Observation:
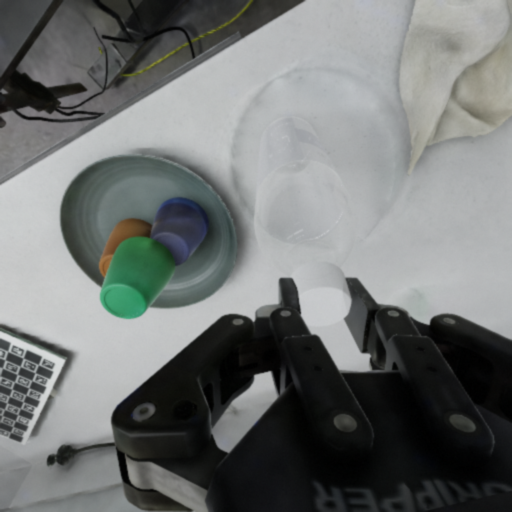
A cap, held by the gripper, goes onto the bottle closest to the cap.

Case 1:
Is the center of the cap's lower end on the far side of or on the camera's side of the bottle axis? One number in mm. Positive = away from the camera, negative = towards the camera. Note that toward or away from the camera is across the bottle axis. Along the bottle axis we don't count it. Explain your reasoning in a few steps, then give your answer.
Leading end at [316, 282], bottle at [313, 264]
Gap along the axis ≈ 18.8 mm
Pushed straight on, it lands at [312, 262]
Its miss has a component of 2.4 px towards the camera
Scale that way ≈ 1.42 px/mm
Offset = 2.4 / 1.42 = 1.7 mm
So: -1.7
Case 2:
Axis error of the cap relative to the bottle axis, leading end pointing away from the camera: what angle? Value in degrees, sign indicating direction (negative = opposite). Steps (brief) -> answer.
If it were straight, the cap would be seen about 38° from end-on
It's seen about 46° from end-on
Its rear end leans 46 - 38 = 8° away from the camera, so its leading end points towards the camera
So: -8
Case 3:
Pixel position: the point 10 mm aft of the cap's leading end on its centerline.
[319, 296]
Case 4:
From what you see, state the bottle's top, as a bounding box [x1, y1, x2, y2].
[284, 239, 342, 287]
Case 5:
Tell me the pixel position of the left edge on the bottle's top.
[285, 270]
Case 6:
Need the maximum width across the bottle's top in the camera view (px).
58
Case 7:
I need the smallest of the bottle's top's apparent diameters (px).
47
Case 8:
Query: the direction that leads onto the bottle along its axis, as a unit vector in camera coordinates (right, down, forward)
[0.03, -0.54, 0.84]
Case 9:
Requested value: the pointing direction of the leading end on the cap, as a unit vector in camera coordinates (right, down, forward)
[0.00, -0.65, 0.76]
